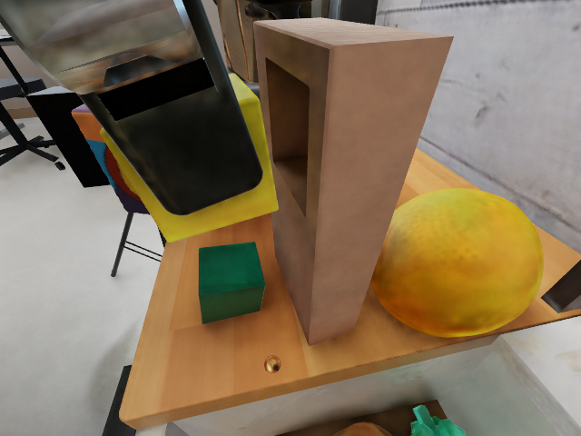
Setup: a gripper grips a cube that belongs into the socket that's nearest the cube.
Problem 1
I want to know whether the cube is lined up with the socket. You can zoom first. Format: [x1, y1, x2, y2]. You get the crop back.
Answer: [130, 0, 450, 320]
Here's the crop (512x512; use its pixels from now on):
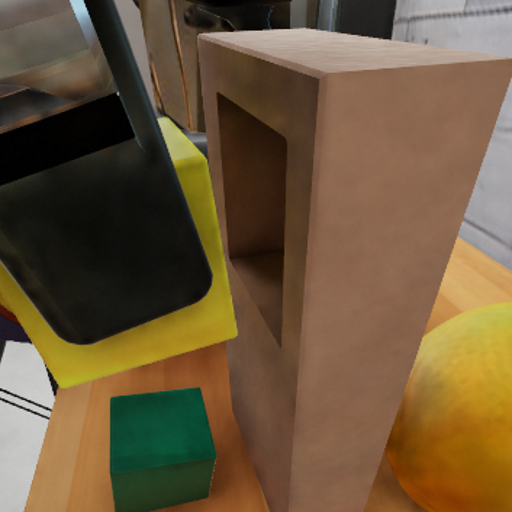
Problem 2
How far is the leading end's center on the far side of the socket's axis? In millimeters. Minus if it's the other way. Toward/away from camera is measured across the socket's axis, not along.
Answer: 0.2
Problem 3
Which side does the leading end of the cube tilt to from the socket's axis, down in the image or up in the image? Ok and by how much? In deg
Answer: up, 4°
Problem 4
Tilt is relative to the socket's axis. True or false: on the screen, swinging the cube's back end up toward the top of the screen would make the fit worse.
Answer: False
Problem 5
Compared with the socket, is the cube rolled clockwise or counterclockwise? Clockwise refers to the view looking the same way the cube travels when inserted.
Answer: counterclockwise
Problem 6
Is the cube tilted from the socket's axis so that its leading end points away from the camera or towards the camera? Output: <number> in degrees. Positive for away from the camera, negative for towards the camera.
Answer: -1
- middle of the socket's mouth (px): (248, 218)
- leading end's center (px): (203, 224)
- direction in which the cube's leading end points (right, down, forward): [0.94, -0.29, 0.18]
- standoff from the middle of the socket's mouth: 8.1 mm
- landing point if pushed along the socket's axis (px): (247, 217)
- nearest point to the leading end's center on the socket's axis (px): (203, 225)
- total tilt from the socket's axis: 4°
